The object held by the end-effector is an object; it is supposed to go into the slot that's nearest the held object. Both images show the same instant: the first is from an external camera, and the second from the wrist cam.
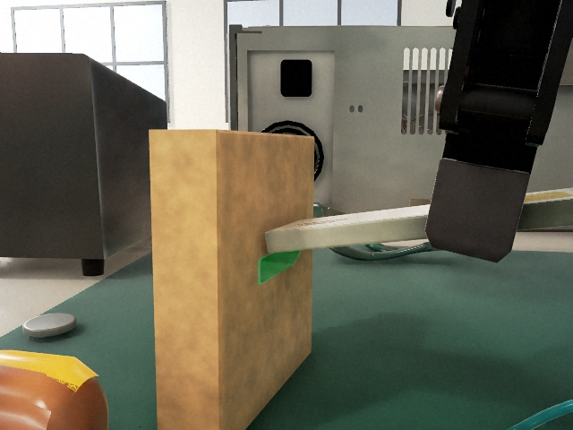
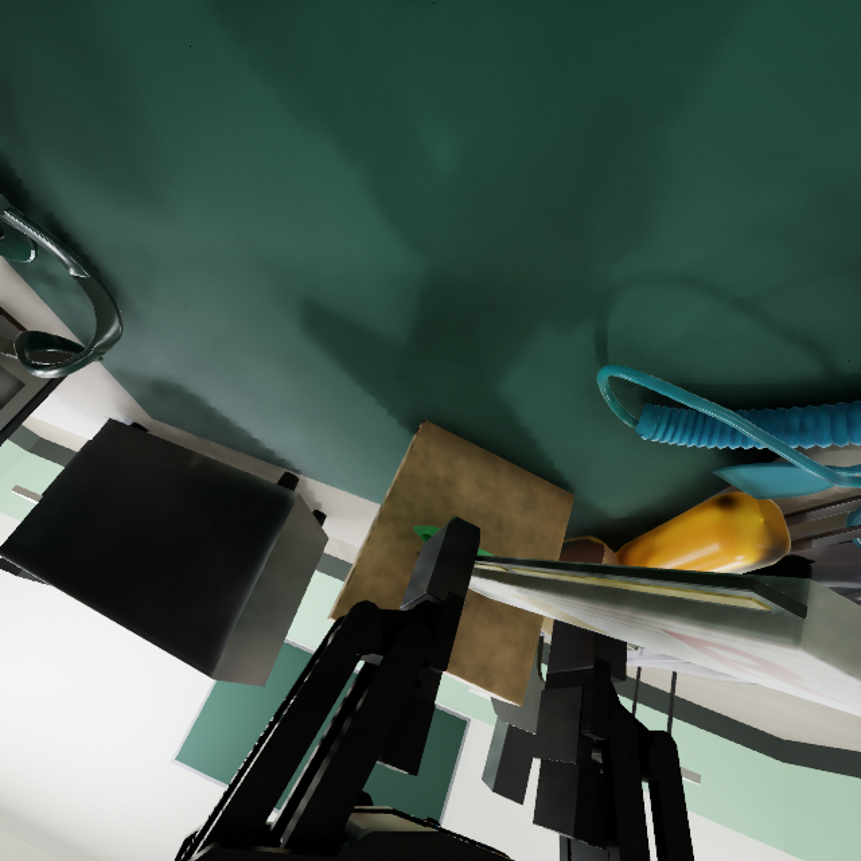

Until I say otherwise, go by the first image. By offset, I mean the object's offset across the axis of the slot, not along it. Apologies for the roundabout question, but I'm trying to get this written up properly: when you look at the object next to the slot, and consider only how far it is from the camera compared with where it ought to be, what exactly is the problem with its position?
It's too close to the camera
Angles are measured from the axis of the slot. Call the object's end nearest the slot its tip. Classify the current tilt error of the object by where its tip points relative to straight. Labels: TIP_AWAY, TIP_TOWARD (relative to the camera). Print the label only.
TIP_AWAY
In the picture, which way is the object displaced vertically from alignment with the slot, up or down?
Up
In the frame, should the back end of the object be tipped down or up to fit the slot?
down
